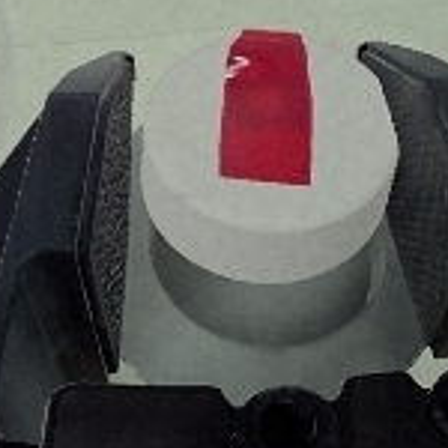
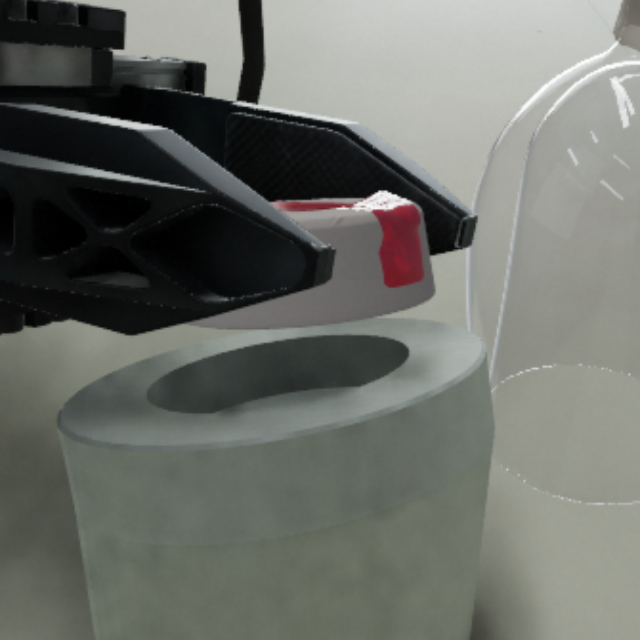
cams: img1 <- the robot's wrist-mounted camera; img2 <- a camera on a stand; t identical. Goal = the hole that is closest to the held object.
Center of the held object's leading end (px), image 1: (266, 172)
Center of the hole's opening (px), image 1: (270, 235)
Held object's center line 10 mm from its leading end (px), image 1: (271, 134)
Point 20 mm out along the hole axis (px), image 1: (289, 171)
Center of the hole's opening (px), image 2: (281, 369)
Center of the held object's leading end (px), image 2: (307, 301)
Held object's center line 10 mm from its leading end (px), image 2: (301, 239)
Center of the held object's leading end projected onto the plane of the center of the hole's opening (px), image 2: (317, 367)
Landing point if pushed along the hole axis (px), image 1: (258, 205)
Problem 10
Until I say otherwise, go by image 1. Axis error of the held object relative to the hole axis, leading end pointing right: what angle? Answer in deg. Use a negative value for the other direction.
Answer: 3
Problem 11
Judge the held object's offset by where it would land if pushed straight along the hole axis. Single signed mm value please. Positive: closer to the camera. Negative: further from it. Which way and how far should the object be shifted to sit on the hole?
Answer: 5
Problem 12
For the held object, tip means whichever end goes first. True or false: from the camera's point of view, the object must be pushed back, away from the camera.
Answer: False
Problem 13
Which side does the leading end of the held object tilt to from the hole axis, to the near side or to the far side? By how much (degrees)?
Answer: Near side, 1 deg
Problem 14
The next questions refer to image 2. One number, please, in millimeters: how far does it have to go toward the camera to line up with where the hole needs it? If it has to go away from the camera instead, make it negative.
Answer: -2 mm
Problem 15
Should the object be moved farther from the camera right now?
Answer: Yes
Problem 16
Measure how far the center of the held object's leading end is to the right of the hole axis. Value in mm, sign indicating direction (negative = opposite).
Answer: 6
